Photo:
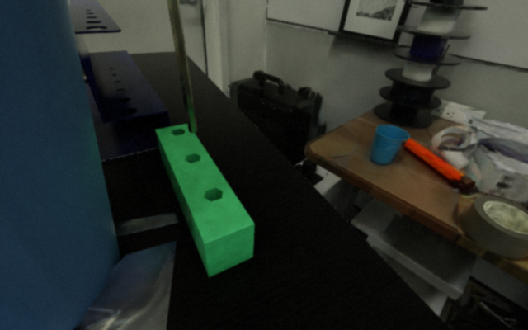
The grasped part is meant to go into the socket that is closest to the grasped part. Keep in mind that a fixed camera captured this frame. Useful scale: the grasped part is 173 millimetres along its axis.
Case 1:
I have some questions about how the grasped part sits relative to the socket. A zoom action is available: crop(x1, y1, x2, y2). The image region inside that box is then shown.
crop(120, 50, 250, 180)
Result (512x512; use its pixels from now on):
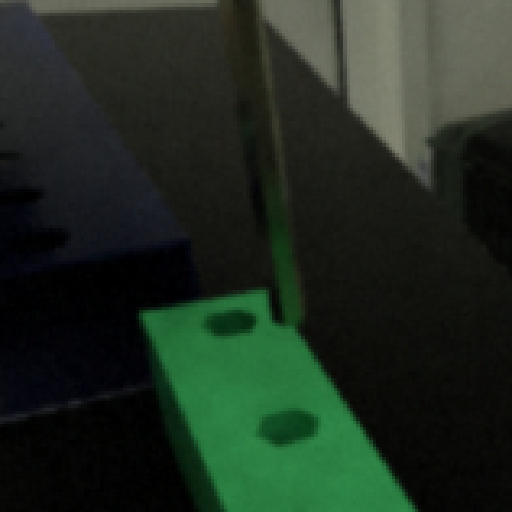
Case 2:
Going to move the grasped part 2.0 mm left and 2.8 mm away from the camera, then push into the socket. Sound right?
Not yet. That move goes the wrong way. Move the grasped part 2.0 mm left and 2.8 mm towards the camera. Then push it straight in.
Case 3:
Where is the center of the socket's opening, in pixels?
x=288, y=426
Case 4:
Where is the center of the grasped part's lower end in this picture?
x=289, y=322
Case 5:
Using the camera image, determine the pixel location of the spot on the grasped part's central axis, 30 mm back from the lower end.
x=266, y=94
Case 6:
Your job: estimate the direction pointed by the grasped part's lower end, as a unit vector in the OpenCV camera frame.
[-0.07, 0.81, 0.58]
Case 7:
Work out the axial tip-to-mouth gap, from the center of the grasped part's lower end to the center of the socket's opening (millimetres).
15.1 mm
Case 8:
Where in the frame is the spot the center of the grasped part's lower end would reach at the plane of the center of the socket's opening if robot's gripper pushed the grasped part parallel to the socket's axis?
x=301, y=414
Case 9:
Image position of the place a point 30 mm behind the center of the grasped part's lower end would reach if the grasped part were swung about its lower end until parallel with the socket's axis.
x=258, y=95
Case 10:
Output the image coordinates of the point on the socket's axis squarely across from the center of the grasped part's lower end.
x=274, y=333
